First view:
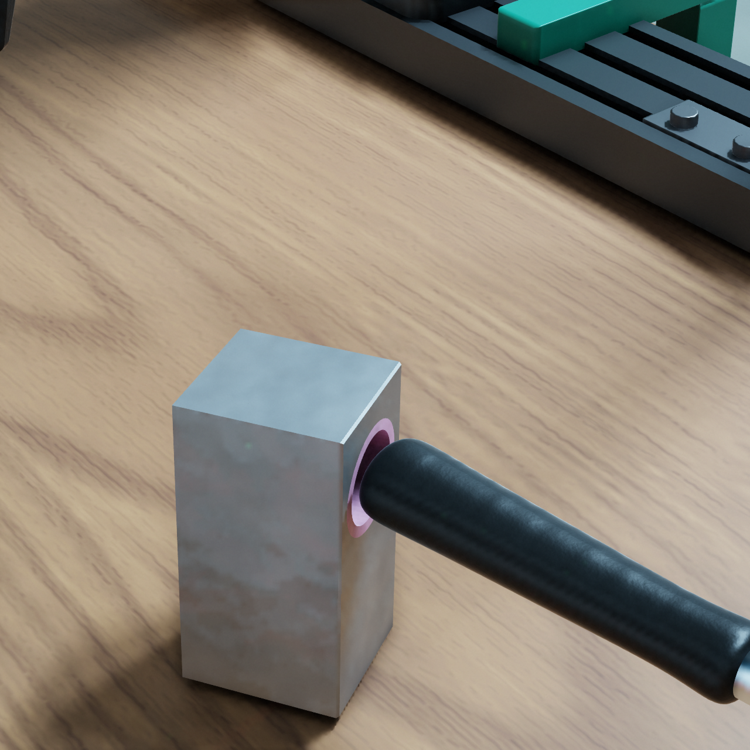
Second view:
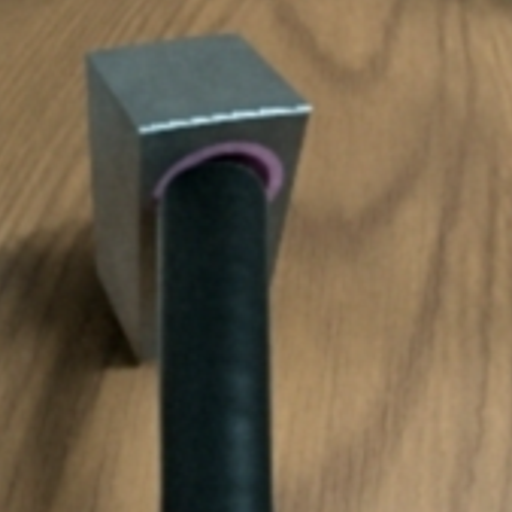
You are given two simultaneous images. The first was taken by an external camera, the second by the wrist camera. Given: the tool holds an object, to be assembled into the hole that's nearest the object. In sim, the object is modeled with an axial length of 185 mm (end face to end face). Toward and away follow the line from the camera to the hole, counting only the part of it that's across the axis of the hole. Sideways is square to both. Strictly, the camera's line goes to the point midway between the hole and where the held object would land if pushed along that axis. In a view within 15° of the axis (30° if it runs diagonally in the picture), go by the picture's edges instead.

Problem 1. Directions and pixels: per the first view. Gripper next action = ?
Swing the object's tail end 13° up in the image and 18° away from the camera, pivoting on its leading end. Shift the object 2 mm down in the image and 4 mm away from the camera. Then push it straight in.

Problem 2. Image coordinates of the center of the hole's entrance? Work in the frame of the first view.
(371, 477)

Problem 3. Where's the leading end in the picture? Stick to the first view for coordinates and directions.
(383, 471)

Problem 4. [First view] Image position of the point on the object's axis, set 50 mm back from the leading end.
(588, 583)

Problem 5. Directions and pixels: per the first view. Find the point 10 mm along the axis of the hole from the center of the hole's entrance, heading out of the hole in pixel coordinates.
(418, 488)

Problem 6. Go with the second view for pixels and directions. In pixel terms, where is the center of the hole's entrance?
(218, 190)

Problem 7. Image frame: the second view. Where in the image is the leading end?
(214, 186)

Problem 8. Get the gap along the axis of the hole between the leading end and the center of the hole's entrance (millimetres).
3 mm

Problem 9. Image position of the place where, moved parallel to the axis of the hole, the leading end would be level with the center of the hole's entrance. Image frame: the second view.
(207, 176)

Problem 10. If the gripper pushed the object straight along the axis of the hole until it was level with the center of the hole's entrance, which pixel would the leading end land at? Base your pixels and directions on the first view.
(366, 468)

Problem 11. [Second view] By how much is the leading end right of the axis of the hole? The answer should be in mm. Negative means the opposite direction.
0
